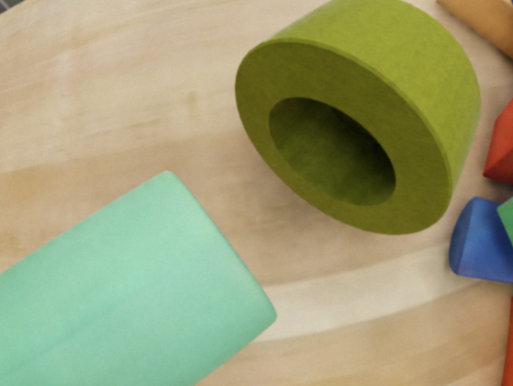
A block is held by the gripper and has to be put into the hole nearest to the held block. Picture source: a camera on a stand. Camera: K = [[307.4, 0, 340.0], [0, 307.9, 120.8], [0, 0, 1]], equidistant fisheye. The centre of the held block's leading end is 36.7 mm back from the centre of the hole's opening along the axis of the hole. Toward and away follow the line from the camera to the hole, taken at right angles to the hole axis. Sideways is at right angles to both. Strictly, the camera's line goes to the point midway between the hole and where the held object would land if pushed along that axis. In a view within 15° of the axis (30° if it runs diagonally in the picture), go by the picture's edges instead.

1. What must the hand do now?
Swing the block's tail end 12° right and 2° to the far side, pivoting on its leading end. Move the block 5.7 mm right and 6.5 mm to the far side. Then guide it straight in.
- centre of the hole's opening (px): (326, 157)
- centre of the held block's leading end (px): (217, 246)
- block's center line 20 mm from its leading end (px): (138, 300)
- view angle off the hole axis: 59°
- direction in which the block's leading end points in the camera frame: [0.65, -0.43, 0.63]
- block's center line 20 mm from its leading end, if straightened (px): (154, 317)
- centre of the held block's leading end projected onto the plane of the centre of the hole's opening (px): (318, 132)
